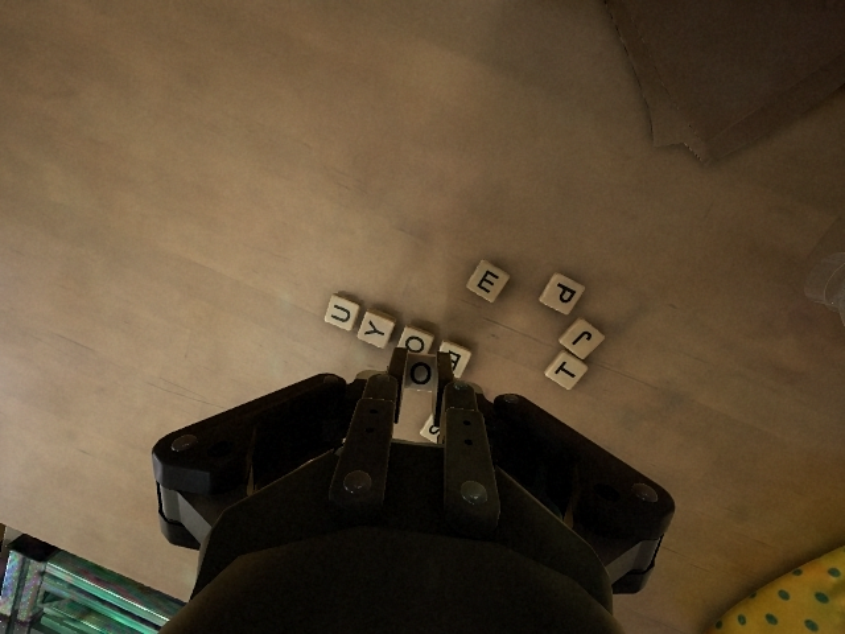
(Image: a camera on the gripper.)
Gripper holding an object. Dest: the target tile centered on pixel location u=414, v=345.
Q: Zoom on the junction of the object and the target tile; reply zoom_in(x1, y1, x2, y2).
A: zoom_in(370, 290, 510, 430)
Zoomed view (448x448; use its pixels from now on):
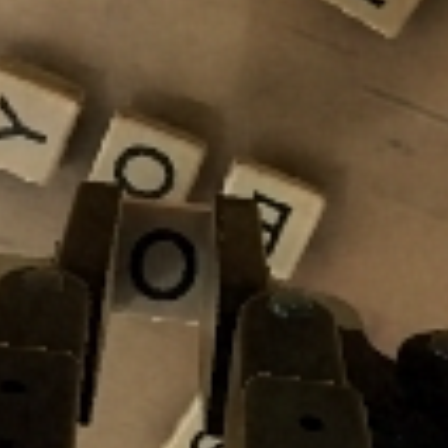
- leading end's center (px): x=163, y=256
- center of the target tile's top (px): x=143, y=174
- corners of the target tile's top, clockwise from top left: x=114, y=111, x=208, y=149, x=171, y=236, x=79, y=198
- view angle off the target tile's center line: 20.9 degrees
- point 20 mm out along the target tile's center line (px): x=128, y=212
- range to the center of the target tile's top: 21.2 cm
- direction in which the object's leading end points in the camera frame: [0.05, -0.11, 0.99]
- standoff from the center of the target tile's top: 31 mm
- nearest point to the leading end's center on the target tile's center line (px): x=118, y=237
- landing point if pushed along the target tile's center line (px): x=181, y=190
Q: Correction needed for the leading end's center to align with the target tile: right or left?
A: left
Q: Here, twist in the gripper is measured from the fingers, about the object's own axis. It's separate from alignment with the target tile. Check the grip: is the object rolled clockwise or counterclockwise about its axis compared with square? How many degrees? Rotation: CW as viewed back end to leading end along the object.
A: counterclockwise, 0.8 degrees
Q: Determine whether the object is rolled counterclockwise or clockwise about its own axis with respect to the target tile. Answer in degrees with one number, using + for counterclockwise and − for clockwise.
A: 16.3
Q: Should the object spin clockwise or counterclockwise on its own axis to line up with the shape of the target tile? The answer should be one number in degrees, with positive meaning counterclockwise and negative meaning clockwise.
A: -16.3
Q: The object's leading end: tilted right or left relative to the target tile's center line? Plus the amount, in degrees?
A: Unclear from this view: somewhere between 12.0 degrees left and 16.0 degrees right. I'd look again from closer, or from another side.
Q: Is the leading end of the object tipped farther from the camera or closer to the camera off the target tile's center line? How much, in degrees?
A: Unclear from this view: somewhere between 1.0 degrees farther and 29.0 degrees farther. I'd look again from closer, or from another side.
